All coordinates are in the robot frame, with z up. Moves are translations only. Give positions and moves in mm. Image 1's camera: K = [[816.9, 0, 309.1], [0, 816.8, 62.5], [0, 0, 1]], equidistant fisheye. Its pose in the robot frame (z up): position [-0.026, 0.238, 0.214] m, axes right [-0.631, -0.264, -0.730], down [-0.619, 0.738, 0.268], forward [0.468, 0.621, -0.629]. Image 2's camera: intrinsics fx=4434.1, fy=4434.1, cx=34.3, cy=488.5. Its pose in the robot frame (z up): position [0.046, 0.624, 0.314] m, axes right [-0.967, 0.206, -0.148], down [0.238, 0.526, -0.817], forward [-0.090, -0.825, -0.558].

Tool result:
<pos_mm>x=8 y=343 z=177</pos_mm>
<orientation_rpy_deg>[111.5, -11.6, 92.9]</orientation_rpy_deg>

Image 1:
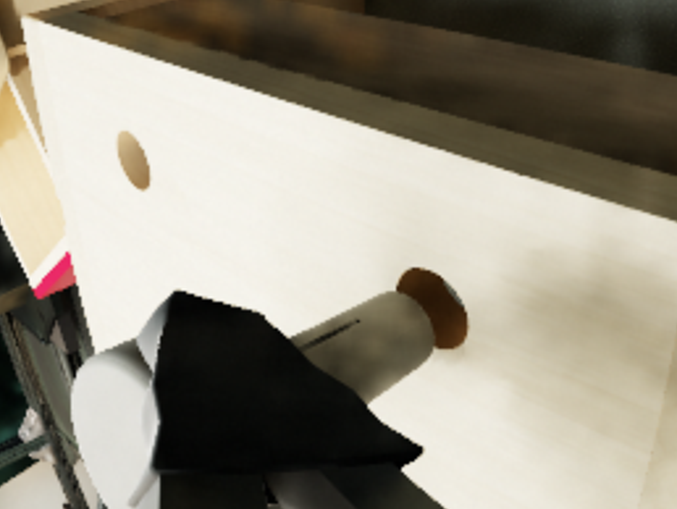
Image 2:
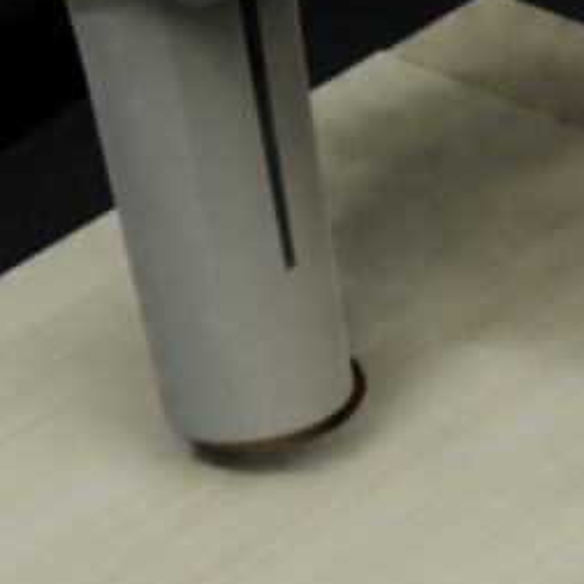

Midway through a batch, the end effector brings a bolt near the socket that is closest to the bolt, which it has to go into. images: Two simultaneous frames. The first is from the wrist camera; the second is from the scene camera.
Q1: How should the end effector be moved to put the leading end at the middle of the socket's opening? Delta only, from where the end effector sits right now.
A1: x=-2 y=-6 z=-3
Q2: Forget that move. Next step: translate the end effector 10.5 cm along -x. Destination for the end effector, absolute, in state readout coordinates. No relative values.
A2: x=-97 y=343 z=177
